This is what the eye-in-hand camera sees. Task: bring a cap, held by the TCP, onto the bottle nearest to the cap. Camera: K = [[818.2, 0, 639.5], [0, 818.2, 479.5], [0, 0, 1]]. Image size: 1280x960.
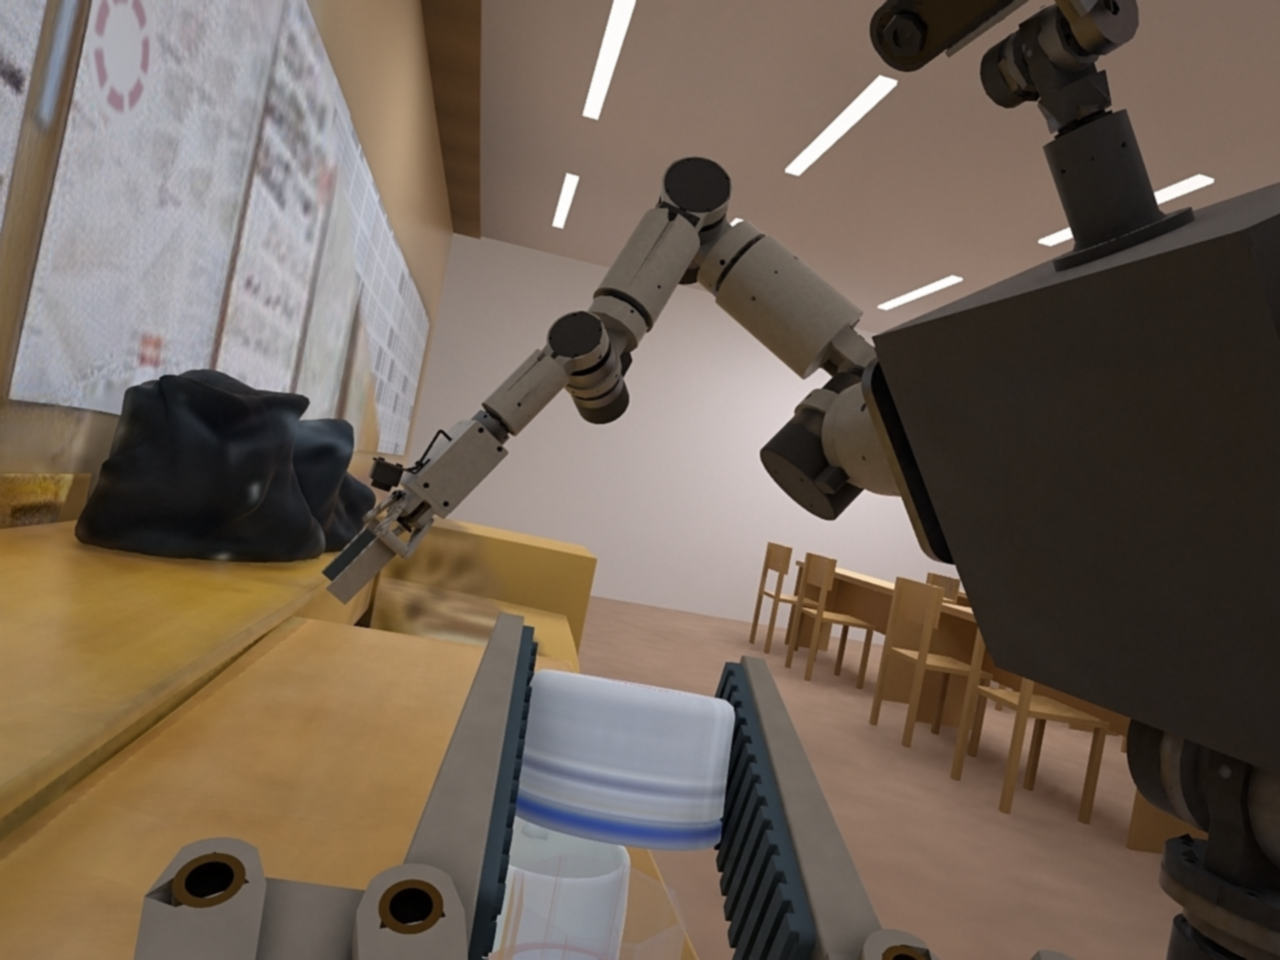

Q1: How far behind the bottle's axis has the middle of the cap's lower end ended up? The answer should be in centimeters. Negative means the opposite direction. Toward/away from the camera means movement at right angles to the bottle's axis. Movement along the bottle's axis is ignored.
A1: -0.02

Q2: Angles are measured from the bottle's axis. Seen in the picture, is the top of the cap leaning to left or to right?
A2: left

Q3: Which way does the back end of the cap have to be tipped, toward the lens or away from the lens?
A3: Toward the lens

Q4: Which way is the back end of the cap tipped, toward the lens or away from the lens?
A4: Away from the lens
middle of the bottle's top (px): x=597, y=896
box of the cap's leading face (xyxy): [503, 796, 720, 851]
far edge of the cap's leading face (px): x=615, y=803
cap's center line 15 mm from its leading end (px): x=627, y=721
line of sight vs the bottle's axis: 64°
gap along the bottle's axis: 1.20 cm
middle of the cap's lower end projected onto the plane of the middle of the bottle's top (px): x=597, y=897
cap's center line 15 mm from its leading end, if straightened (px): x=630, y=725
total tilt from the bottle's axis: 12°
